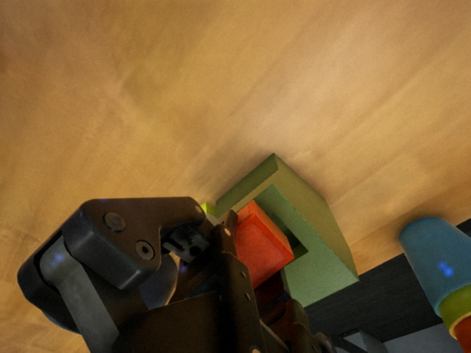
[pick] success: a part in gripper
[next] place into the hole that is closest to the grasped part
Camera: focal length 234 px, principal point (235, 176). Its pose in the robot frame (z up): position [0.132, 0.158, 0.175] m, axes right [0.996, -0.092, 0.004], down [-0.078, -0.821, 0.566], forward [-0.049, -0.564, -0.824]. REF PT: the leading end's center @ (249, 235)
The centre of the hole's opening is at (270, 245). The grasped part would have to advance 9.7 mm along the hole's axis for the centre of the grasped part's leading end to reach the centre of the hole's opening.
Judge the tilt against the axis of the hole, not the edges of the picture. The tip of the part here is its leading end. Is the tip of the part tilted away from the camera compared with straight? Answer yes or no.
yes

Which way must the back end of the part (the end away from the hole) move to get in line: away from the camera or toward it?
Away from the camera

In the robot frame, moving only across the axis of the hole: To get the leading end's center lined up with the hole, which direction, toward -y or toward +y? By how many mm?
-y, 11.5 mm

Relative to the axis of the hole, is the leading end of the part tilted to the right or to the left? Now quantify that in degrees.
Left, 12°

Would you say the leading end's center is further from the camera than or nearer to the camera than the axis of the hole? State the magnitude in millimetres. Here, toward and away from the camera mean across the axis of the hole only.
Nearer, 8.2 mm

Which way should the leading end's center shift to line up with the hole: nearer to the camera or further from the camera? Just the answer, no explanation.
Further

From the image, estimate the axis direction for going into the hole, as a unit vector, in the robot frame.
[0.25, -0.32, -0.91]

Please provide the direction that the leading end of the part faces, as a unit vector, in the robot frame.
[0.00, -0.43, -0.90]
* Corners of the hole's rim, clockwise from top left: (235, 239), (273, 211), (309, 251), (268, 276)
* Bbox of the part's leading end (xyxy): [212, 199, 287, 269]
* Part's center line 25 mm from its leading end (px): (250, 251)
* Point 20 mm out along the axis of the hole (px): (266, 261)
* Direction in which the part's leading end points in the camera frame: [0.04, -0.16, 0.99]
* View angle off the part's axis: 23°
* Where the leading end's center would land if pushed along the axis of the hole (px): (252, 228)
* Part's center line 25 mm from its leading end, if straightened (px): (240, 255)
